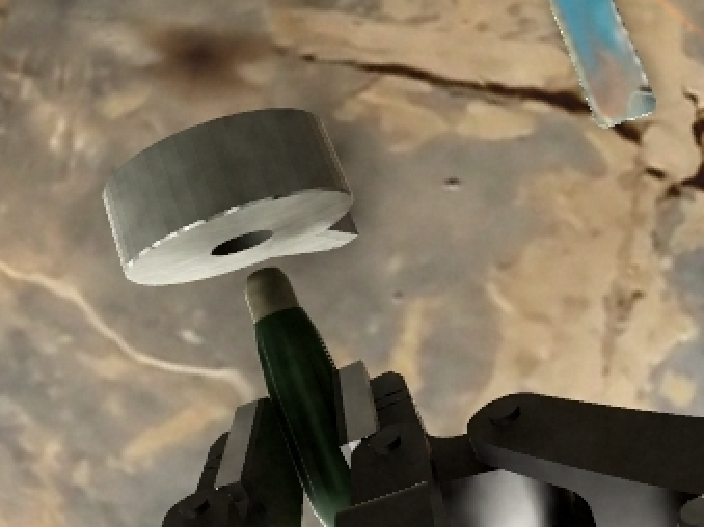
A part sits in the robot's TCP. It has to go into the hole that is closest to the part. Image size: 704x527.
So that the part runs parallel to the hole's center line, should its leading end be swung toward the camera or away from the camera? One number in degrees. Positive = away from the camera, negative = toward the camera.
-9
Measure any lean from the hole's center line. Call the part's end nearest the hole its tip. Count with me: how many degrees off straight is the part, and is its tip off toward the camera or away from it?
9 degrees, away from the camera.
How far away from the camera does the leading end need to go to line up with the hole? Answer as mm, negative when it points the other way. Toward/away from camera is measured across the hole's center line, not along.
-2.0
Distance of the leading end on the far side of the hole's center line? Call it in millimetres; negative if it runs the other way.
2.0
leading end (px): x=261, y=271
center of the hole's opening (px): x=242, y=243
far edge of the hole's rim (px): x=244, y=250
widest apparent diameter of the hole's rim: 66 px
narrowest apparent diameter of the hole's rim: 15 px
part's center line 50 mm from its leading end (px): x=336, y=468
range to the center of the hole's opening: 16.2 cm
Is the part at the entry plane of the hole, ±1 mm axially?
no
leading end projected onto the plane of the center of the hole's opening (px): x=250, y=242
